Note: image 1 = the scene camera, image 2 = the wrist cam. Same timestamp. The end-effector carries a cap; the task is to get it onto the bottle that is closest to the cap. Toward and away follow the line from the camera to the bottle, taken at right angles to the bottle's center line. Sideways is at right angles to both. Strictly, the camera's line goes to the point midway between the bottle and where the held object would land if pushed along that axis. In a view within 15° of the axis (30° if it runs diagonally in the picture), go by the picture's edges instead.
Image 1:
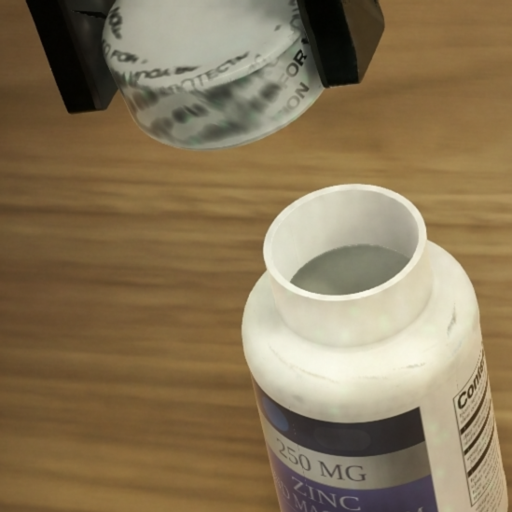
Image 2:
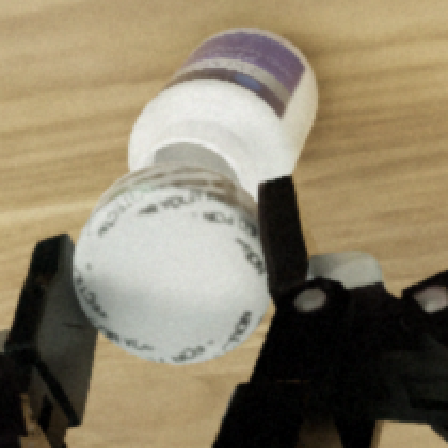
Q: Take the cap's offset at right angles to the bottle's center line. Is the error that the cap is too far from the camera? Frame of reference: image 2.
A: No
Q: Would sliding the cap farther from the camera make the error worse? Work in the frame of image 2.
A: No
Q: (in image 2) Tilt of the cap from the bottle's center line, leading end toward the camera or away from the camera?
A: Away
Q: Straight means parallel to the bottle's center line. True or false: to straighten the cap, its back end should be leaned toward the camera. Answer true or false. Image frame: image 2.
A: false
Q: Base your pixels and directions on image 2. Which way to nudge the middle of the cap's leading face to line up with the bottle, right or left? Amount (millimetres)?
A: Left, 4.3 mm
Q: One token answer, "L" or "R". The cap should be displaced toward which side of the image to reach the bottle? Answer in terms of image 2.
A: L
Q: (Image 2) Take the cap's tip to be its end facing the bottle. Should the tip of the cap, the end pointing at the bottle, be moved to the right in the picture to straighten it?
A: Yes
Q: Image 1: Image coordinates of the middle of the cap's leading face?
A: [235, 79]
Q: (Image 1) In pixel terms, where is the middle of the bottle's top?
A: [344, 241]
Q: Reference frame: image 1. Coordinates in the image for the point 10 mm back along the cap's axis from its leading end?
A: [217, 38]
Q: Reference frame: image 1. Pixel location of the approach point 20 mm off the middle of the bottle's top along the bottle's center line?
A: [329, 165]
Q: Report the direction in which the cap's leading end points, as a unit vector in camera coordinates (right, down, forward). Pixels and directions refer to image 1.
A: [0.26, 0.69, 0.68]
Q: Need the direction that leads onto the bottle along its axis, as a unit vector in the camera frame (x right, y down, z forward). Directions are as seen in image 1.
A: [0.11, 0.69, 0.72]
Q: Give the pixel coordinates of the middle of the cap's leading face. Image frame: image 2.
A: [179, 244]
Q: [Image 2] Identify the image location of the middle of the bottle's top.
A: [188, 192]
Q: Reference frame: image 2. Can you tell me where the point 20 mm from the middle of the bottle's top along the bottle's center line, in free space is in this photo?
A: [168, 225]
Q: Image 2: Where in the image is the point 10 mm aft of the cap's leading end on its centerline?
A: [173, 265]
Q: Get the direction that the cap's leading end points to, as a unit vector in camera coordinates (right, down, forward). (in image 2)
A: [0.18, -0.37, 0.91]
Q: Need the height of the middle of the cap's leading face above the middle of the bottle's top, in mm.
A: 47.0 mm
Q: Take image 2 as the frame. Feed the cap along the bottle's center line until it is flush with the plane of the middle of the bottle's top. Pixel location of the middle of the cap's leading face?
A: [226, 161]
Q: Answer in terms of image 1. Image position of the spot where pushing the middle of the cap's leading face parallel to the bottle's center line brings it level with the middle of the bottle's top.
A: [274, 262]
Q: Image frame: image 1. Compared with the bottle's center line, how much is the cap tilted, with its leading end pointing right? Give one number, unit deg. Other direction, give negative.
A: +8
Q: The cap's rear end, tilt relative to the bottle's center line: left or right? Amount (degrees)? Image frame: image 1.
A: Left, 8 degrees
